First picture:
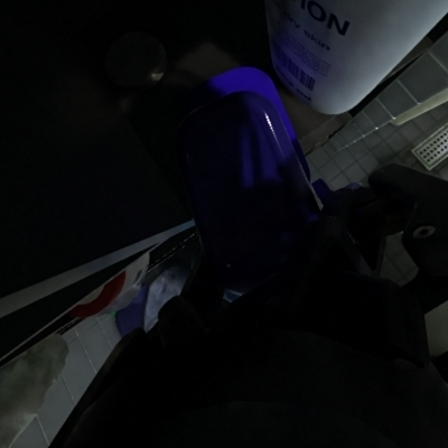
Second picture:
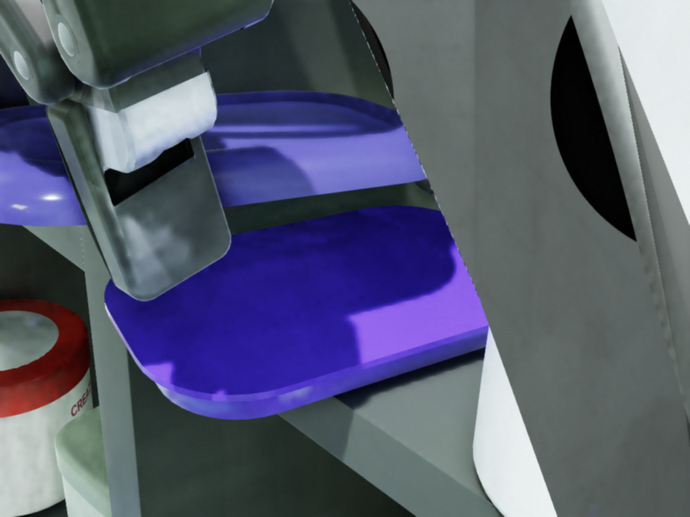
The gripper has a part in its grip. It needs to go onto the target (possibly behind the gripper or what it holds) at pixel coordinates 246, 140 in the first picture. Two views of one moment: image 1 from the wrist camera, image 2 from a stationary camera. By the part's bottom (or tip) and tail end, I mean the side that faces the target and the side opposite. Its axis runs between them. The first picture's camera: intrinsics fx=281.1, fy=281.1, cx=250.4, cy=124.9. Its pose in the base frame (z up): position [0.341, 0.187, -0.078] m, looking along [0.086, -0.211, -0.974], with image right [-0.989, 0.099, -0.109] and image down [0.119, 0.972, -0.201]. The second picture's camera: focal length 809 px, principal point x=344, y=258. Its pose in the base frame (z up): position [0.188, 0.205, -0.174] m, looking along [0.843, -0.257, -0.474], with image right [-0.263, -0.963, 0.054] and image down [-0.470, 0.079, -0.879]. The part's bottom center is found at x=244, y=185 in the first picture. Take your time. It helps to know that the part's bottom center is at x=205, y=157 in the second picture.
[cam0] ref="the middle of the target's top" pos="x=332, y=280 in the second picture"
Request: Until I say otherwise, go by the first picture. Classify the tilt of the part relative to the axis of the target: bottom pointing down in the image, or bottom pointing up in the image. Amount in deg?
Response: Down, 1°

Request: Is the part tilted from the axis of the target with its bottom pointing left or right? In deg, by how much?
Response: Right, 6°

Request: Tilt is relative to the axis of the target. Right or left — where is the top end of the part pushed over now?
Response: It is pushed over to the left.

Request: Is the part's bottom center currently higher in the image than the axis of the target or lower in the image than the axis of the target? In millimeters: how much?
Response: Lower, 32 mm

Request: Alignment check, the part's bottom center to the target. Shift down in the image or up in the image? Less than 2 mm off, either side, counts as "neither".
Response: Up
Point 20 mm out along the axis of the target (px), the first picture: x=242, y=135
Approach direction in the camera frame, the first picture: [0.11, 0.20, 0.97]
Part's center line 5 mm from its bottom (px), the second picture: x=204, y=135
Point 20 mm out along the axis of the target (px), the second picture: x=336, y=210
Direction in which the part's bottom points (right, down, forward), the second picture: [-0.05, 0.93, 0.37]
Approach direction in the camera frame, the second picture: [-0.05, 0.88, 0.47]
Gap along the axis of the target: 36 mm
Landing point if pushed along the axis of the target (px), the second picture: x=209, y=292
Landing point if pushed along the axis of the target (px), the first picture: x=251, y=185
